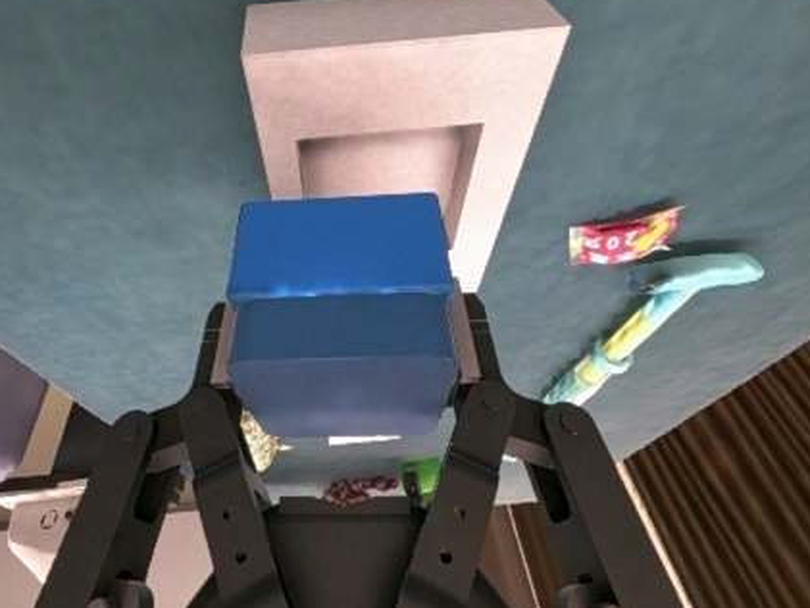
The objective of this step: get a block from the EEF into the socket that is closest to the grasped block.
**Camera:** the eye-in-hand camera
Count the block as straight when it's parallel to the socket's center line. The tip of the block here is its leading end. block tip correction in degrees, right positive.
-5
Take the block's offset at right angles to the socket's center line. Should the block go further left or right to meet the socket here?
right
